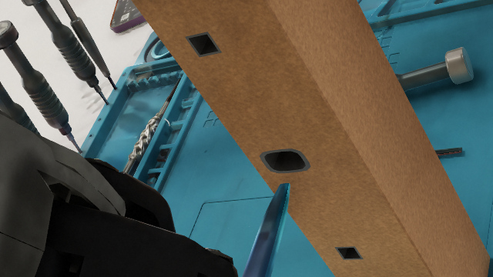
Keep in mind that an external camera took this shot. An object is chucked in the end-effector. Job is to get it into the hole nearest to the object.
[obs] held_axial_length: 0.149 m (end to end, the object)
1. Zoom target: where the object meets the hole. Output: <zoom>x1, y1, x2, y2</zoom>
<zoom>220, 117, 380, 277</zoom>
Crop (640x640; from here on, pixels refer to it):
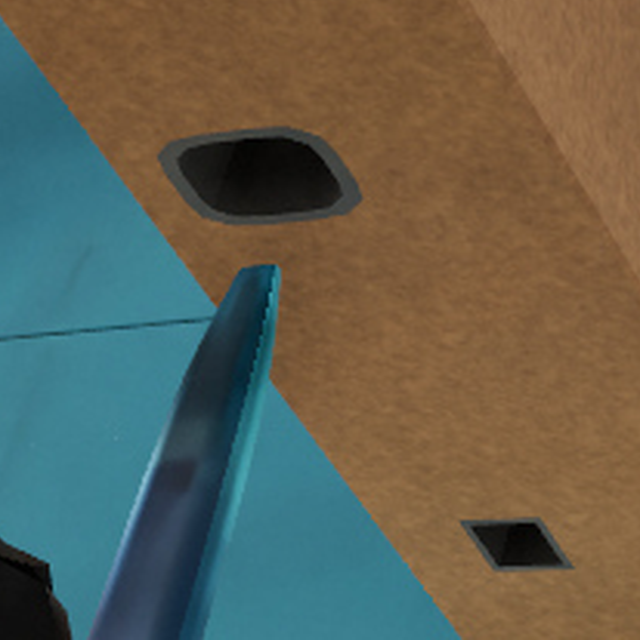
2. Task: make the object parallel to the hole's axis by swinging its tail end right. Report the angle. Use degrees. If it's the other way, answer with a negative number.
-1
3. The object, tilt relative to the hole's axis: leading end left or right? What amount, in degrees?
1° left
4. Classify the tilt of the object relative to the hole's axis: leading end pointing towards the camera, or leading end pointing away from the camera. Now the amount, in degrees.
1° towards
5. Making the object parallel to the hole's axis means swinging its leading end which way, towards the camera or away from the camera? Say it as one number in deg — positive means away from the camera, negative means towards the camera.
+1
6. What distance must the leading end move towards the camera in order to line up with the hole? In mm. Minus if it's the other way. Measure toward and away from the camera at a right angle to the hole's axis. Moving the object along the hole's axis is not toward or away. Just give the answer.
+1
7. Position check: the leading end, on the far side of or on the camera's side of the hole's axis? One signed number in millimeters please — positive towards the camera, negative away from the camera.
-1
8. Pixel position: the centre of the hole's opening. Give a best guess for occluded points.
[259, 177]
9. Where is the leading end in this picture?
[260, 270]
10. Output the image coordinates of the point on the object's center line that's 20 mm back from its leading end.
[192, 486]
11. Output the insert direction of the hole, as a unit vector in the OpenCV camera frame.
[0.29, -0.75, 0.60]
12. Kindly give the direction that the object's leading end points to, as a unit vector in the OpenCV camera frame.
[0.28, -0.76, 0.58]
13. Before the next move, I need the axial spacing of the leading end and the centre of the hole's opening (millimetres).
7
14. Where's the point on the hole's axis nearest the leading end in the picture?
[233, 249]
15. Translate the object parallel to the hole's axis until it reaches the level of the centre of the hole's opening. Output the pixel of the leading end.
[285, 197]
